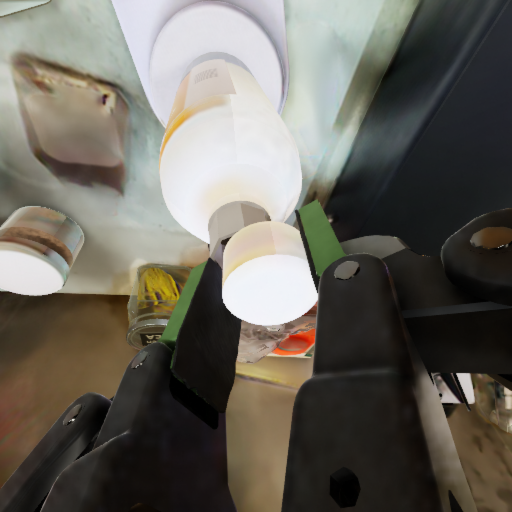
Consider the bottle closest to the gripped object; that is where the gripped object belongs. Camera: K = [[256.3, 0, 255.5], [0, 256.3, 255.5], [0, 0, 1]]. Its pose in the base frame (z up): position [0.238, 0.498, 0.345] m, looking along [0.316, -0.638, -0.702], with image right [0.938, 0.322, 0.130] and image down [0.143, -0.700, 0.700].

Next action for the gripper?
Tilt the gripped object's back end 2° right and 6° away from the camera, pivoting on its leading end. Shift the gripped object 8 mm left and 2 mm away from the camera. Then slide it straight on.
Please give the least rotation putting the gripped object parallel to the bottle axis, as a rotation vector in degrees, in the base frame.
[4, 5, 0]
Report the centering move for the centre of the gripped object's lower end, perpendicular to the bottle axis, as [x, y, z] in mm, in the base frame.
[-6.6, -5.7, 0.0]
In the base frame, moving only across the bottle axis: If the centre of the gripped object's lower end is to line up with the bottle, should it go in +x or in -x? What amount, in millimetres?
-x, 7 mm
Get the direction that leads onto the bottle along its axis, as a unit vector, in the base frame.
[0.00, 0.00, -1.00]
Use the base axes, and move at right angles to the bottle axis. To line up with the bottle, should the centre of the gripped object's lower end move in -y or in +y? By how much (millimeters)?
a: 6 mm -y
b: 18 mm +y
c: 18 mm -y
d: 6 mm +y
a
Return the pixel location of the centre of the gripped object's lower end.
(266, 257)
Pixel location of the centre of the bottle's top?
(244, 255)
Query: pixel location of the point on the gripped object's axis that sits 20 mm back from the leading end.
(273, 297)
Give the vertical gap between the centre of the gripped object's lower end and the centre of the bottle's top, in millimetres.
6 mm
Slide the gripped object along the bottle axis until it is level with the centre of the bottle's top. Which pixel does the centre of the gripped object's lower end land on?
(264, 247)
